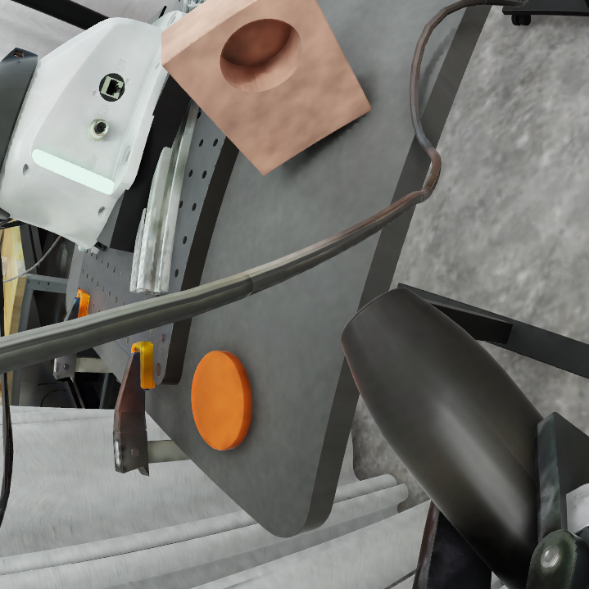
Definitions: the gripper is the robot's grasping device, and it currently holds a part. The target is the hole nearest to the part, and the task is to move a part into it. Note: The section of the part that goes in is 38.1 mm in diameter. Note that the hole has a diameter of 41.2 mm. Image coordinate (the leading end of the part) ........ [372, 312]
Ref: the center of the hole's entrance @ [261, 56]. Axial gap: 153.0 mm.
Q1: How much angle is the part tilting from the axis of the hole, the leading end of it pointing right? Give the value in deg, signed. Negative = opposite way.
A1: -11
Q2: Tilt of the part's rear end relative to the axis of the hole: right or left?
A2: Right
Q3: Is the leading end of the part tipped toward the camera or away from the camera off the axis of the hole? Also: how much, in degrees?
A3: Toward, 10 deg
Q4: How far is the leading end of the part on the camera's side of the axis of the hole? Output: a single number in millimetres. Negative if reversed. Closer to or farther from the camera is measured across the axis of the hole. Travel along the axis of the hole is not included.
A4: -1
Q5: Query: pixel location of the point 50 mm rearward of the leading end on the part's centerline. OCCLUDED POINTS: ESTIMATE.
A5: [479, 451]
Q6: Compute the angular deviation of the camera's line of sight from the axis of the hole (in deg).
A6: 30 deg
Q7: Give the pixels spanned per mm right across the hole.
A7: 2.1
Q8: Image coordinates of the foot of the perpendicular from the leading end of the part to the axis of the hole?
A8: [366, 314]
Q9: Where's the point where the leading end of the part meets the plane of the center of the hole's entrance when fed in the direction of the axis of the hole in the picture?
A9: [265, 56]
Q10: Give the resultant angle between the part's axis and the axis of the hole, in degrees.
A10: 15 deg
